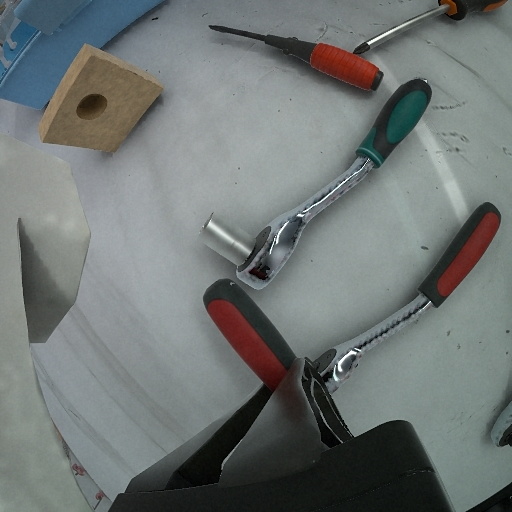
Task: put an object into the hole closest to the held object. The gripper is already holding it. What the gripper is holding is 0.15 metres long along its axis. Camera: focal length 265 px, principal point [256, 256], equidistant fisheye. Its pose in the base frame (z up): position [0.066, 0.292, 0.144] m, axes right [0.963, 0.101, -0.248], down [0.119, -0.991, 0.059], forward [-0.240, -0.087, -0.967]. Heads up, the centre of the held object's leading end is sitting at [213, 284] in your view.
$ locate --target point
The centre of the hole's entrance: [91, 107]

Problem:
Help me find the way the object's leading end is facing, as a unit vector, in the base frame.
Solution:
[-0.69, 0.73, 0.02]
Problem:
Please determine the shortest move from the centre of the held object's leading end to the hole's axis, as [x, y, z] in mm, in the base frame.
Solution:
[-4.6, -4.2, 2.9]
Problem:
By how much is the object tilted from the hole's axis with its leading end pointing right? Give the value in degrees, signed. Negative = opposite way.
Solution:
-1
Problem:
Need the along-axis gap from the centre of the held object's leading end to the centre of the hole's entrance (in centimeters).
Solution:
13.06
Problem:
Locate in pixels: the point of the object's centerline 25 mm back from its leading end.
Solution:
[248, 332]
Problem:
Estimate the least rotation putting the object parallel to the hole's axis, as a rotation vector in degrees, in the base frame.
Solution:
[-1, -1, -1]
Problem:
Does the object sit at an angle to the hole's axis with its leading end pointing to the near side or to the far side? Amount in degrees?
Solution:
1° to the near side
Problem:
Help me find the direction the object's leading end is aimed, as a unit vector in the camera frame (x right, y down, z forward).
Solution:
[-0.59, -0.80, 0.08]
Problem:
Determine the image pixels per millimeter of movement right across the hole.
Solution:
1.6
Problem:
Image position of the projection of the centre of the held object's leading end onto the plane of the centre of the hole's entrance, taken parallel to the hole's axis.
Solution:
[101, 101]
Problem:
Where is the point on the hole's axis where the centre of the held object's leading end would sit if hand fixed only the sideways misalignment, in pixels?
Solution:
[199, 293]
